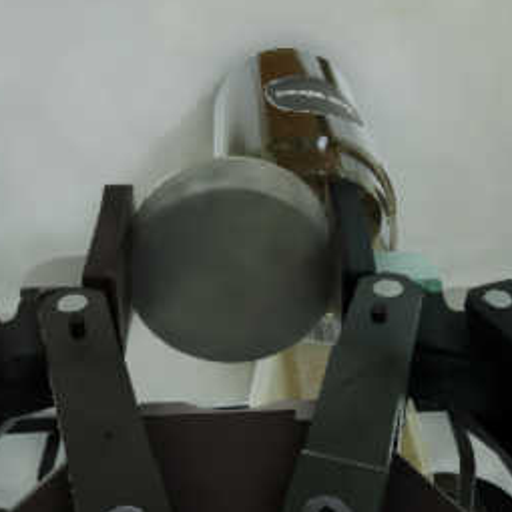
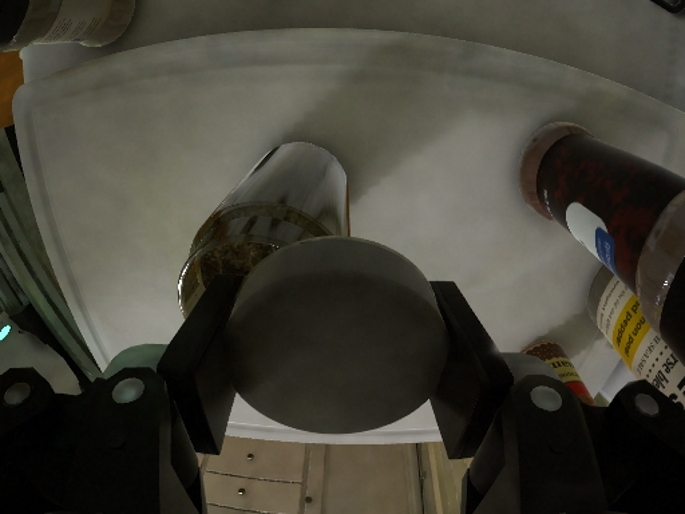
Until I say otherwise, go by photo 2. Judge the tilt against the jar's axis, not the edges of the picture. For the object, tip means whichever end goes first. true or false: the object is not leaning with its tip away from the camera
false
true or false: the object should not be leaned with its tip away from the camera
true
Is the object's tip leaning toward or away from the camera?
It's leaning away from the camera.
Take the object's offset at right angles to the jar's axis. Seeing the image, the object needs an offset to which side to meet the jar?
The left
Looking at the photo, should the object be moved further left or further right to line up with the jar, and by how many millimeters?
Further left, 18.1 mm
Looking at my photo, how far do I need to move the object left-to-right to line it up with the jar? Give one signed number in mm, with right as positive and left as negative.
-18.1 mm
